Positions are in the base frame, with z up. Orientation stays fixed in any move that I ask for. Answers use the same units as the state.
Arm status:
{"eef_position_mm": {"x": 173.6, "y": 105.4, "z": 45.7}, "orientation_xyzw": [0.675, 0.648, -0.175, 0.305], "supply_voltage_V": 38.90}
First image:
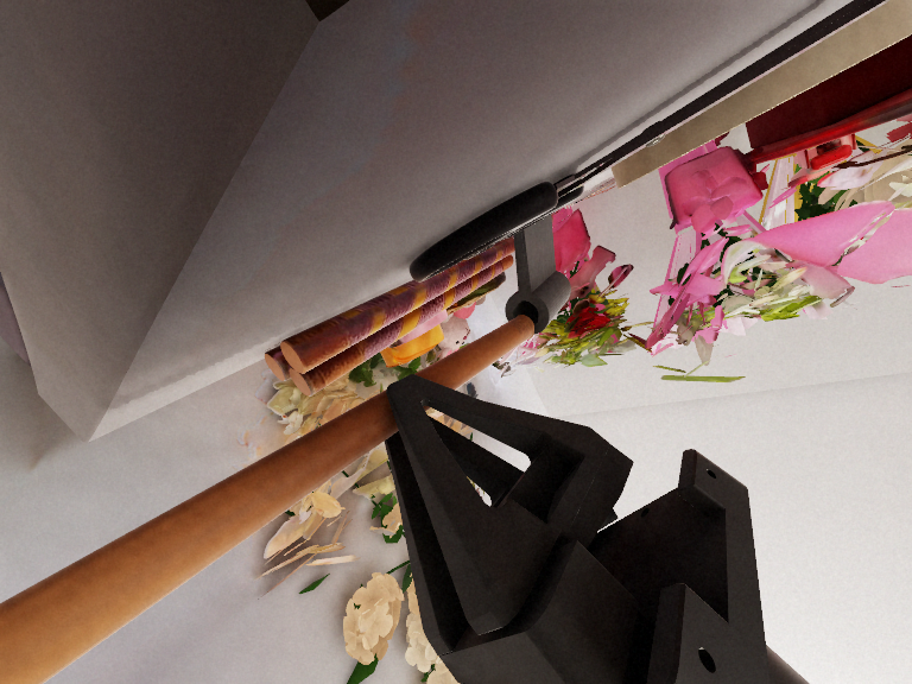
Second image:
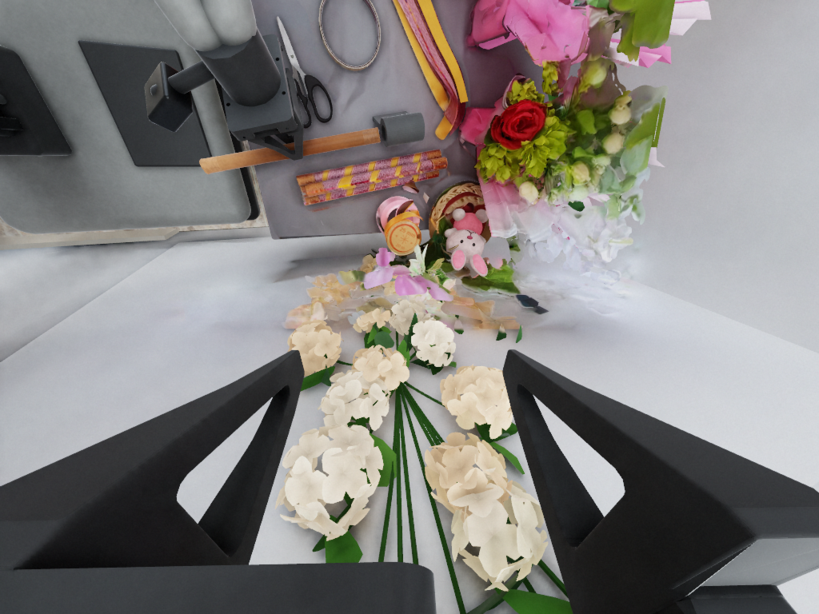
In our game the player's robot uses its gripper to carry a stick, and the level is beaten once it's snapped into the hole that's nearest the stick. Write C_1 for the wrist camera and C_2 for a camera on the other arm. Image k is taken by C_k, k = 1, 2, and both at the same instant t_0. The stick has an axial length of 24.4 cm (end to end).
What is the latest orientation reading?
[0.675, 0.648, -0.175, 0.305]

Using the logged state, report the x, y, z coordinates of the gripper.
{"x": 173.6, "y": 105.4, "z": 45.7}

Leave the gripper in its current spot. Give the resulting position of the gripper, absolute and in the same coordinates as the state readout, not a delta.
{"x": 173.6, "y": 105.4, "z": 45.7}
